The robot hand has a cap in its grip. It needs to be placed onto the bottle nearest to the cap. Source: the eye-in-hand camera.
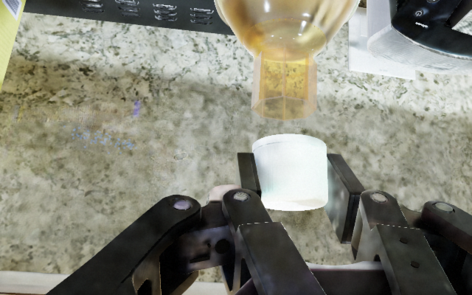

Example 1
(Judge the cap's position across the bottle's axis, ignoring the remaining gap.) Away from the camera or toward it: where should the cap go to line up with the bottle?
Toward it
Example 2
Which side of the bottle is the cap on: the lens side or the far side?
the far side
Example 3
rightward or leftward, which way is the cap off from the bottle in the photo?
rightward
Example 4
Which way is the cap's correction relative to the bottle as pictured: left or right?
Left
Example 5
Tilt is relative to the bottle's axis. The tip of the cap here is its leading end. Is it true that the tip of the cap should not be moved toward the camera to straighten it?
No
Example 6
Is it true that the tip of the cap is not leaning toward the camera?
Yes
